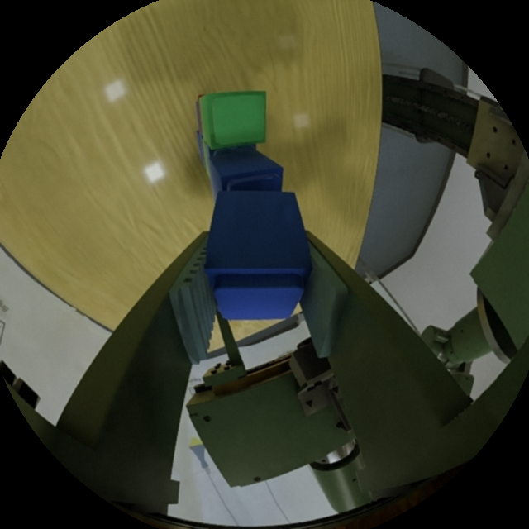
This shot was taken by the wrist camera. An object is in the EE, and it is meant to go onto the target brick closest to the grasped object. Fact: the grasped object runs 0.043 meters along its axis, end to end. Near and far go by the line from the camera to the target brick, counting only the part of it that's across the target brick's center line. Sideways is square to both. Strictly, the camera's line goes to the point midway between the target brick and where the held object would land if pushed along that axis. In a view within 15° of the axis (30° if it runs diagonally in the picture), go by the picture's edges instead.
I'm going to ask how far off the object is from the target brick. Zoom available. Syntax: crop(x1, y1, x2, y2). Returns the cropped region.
crop(180, 90, 410, 320)
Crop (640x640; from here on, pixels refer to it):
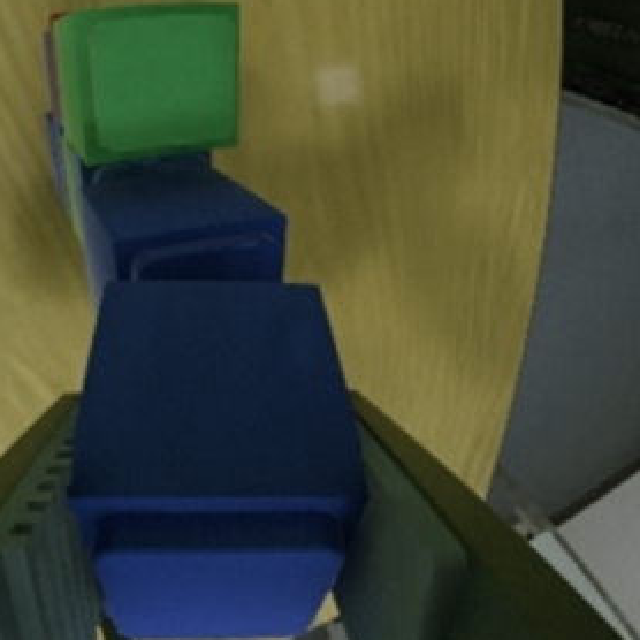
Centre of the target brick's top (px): (214, 316)
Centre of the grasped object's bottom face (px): (209, 359)
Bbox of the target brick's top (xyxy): [134, 238, 287, 393]
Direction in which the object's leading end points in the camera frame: [-0.05, -0.82, 0.58]
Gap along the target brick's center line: 9.5 mm
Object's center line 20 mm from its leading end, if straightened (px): (258, 434)
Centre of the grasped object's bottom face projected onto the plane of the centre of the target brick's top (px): (191, 331)
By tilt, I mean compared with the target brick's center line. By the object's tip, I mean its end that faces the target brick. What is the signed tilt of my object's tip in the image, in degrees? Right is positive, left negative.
20.3°
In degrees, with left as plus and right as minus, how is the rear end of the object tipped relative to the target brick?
+20.3°
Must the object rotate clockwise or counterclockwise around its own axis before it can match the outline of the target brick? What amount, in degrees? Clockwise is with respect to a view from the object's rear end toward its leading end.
1.5° counterclockwise
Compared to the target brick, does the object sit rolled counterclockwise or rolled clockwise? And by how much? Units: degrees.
1.5° clockwise
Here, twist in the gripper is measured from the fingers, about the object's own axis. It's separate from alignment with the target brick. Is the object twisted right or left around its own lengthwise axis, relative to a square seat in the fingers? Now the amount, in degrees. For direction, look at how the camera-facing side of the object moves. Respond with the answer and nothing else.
1.3° right
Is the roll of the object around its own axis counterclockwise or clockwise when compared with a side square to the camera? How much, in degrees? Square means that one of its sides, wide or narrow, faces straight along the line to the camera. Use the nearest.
2.7° clockwise
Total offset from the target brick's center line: 5.1 mm
